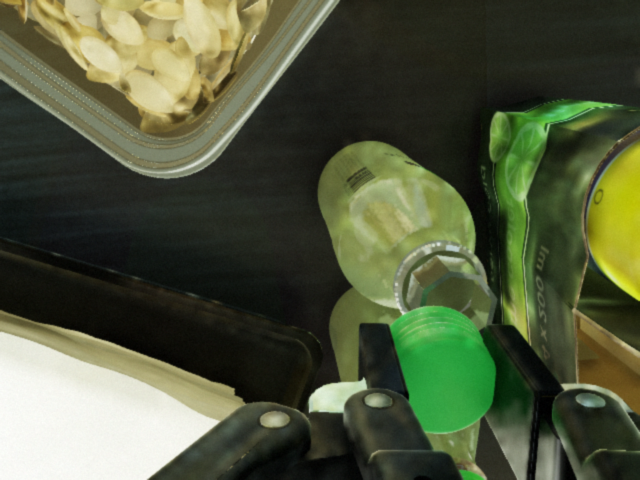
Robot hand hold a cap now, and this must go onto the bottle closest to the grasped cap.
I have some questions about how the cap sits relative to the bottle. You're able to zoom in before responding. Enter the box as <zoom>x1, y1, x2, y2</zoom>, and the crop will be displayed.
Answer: <zoom>320, 200, 600, 480</zoom>
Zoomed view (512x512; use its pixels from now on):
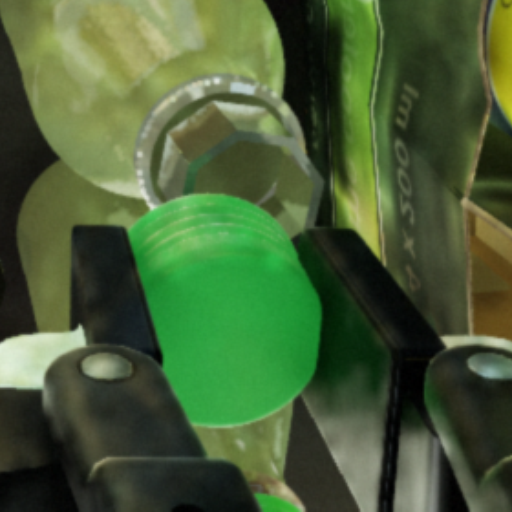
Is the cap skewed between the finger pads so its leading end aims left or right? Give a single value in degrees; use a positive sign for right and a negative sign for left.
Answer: 0
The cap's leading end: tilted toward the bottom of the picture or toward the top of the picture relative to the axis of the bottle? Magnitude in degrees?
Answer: 3° up
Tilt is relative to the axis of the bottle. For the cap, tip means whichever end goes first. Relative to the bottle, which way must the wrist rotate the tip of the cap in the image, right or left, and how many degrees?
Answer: Left, 3 degrees
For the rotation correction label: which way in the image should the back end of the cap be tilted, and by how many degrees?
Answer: Right, 3°
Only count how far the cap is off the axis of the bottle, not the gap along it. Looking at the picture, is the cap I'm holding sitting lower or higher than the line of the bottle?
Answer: lower
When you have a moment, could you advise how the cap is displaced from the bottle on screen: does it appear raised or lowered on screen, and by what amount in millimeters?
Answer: Lowered, 9.8 mm
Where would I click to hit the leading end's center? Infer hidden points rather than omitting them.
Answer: [200, 276]
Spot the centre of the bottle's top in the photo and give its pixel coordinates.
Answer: [251, 200]
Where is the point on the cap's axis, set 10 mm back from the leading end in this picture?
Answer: [213, 311]
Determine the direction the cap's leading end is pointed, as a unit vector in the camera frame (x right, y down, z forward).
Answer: [-0.02, -0.30, 0.95]
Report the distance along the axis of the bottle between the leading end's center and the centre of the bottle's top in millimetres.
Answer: 2.5 mm
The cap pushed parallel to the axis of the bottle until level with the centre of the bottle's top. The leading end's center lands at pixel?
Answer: [196, 268]
